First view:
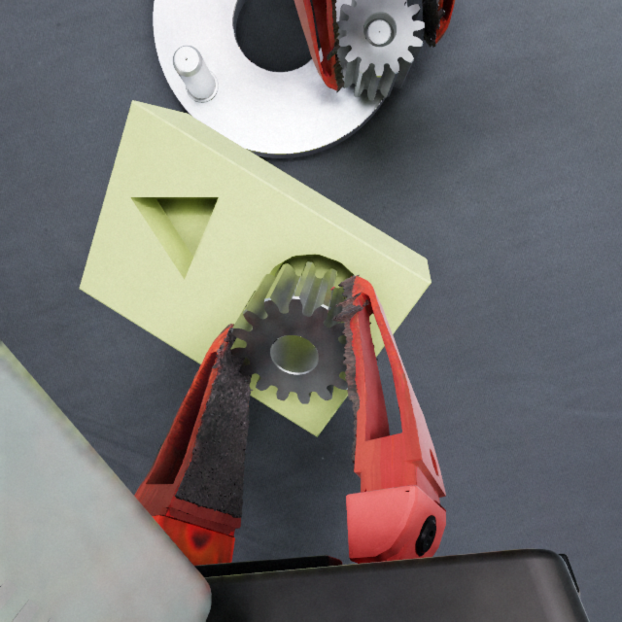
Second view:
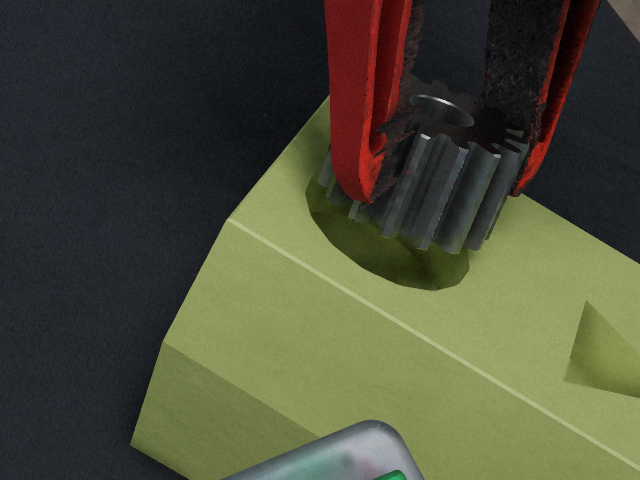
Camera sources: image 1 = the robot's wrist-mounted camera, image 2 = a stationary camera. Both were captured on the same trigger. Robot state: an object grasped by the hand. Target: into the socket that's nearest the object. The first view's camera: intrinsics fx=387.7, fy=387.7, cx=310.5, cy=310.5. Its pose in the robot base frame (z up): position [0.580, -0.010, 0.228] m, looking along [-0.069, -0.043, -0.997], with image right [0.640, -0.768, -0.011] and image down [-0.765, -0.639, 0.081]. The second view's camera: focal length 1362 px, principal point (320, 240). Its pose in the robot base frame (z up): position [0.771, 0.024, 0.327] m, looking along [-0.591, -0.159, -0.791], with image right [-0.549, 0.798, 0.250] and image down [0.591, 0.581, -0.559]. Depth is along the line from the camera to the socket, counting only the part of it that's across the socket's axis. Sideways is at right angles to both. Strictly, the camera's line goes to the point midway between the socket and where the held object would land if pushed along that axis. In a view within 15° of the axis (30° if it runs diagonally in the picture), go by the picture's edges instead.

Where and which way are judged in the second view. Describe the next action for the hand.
Tilt the object's rear end 9° right and 8° toward the camera, pivoting on its leading end. Move the object 0.5 mm left. Then guide it straight in.
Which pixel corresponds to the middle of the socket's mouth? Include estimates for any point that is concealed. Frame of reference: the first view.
(312, 309)
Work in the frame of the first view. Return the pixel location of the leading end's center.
(307, 313)
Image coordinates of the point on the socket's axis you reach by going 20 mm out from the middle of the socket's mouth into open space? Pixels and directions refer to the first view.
(298, 329)
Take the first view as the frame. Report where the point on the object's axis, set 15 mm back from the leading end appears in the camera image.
(300, 336)
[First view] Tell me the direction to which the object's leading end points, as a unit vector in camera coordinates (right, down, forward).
[0.16, -0.52, 0.84]
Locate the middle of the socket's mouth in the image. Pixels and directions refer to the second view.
(388, 225)
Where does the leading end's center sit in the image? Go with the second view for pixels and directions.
(402, 206)
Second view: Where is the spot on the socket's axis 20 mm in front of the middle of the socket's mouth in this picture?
(428, 161)
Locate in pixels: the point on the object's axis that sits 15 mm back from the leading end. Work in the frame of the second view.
(425, 150)
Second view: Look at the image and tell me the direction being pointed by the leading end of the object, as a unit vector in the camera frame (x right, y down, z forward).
[-0.32, 0.85, 0.41]
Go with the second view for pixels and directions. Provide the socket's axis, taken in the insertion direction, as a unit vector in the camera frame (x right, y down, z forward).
[-0.42, 0.73, 0.54]
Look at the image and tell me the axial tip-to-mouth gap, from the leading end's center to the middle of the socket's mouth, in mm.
6.6 mm
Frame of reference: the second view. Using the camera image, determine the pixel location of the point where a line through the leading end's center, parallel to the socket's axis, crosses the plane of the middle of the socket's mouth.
(390, 227)
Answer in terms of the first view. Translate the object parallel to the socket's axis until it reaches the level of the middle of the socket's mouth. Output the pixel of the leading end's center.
(311, 308)
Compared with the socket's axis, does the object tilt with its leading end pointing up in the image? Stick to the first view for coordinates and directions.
yes
